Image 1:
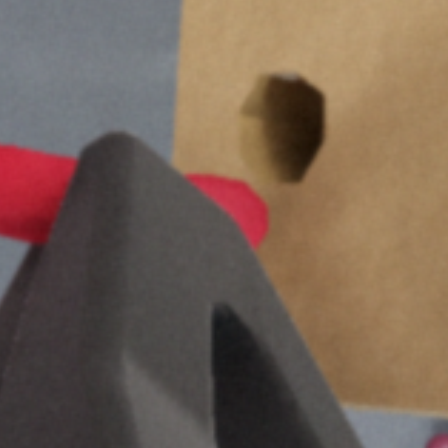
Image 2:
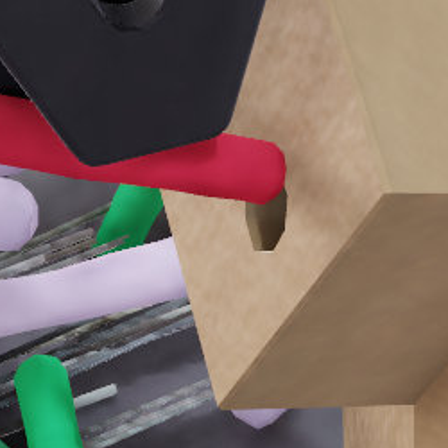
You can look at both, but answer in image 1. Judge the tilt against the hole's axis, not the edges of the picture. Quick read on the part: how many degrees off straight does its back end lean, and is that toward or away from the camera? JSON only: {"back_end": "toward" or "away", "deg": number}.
{"back_end": "toward", "deg": 10.4}

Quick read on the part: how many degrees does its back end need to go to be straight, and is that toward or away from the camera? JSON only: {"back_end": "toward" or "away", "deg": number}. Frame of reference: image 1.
{"back_end": "away", "deg": 10.4}

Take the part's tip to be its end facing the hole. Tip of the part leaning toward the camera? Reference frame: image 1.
No

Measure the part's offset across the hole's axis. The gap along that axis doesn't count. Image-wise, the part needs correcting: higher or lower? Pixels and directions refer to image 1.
Higher

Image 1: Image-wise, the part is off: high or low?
Low
